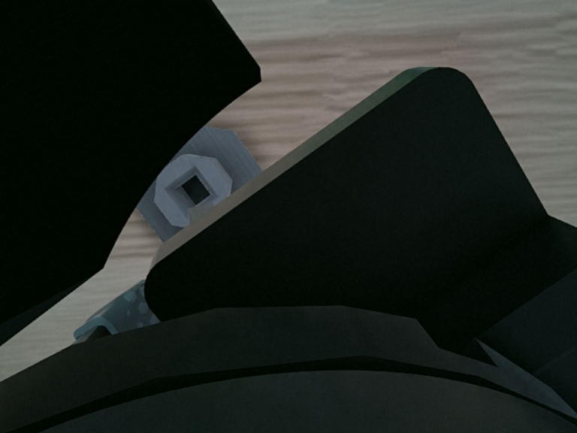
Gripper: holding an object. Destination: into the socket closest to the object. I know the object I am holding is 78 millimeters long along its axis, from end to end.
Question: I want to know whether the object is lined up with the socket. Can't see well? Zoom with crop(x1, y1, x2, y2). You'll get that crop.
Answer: crop(130, 110, 270, 250)
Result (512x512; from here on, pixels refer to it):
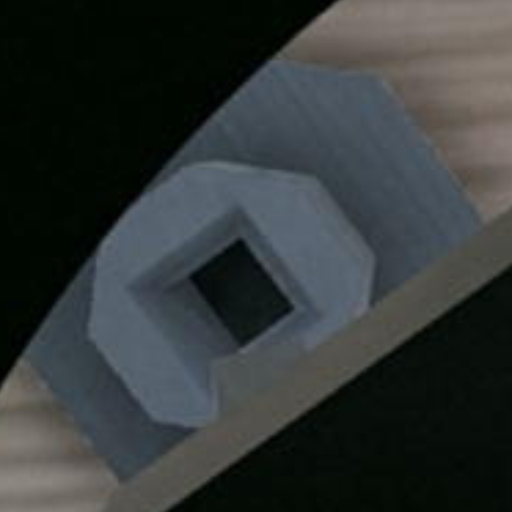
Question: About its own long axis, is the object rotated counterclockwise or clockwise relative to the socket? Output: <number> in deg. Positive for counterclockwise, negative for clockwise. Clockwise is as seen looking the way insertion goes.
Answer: -23.5
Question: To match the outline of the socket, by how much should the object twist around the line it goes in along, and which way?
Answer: Anticlockwise, 23.5°.
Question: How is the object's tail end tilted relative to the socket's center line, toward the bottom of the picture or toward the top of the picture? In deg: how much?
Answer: Unclear from this view: somewhere between 13.0 degrees up and 38.0 degrees down. A closer look or another angle would help.
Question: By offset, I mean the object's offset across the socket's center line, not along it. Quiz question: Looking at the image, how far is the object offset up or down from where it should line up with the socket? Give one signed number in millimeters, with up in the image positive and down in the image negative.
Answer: -4.4 mm
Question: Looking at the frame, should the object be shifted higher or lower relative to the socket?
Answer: Higher
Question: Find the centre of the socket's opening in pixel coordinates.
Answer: (225, 302)
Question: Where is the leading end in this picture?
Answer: (267, 383)
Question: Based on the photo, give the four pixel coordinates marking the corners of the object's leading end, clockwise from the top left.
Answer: (212, 353), (301, 331), (321, 412), (235, 434)
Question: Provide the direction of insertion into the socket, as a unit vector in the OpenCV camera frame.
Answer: [-0.04, -0.12, 0.99]
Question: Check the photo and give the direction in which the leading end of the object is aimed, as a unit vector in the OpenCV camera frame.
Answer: [-0.19, -0.35, 0.92]
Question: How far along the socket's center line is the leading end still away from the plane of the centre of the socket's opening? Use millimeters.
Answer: Unclear when looking along the axis: probably 18 to 38 mm. A side view would settle it.
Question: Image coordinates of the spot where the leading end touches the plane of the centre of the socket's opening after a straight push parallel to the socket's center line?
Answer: (298, 349)
